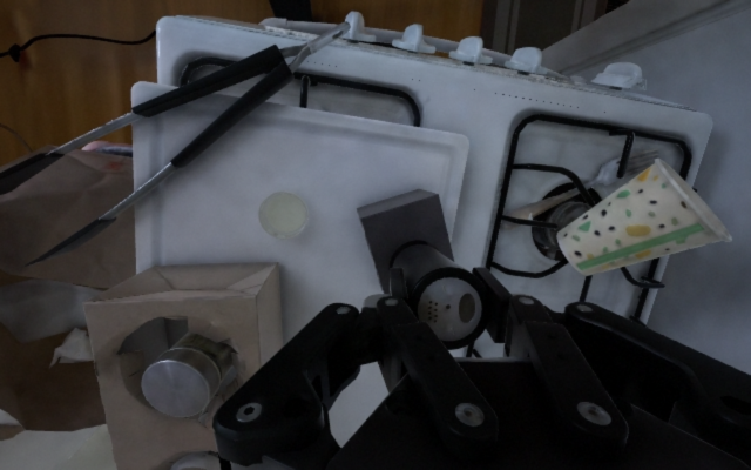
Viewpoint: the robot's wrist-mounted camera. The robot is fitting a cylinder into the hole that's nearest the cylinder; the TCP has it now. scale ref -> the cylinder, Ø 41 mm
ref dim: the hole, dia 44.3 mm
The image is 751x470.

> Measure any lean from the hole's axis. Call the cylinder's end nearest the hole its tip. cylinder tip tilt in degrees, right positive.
7
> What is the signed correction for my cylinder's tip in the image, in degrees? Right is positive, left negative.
-7°
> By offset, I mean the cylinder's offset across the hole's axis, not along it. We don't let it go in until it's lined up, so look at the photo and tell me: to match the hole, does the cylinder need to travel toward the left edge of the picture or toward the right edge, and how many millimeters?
Toward the right edge, 1.4 mm
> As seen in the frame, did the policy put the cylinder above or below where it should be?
Above
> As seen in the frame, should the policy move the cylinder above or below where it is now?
Below
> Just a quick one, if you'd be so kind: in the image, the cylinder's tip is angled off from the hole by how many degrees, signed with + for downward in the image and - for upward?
+9°
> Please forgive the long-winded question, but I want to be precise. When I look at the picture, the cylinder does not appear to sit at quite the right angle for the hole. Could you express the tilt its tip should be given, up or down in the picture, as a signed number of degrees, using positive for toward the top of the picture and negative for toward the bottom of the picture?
+9°
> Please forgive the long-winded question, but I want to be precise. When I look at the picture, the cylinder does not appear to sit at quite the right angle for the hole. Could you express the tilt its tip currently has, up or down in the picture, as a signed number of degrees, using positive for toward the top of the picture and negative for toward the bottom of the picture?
-9°
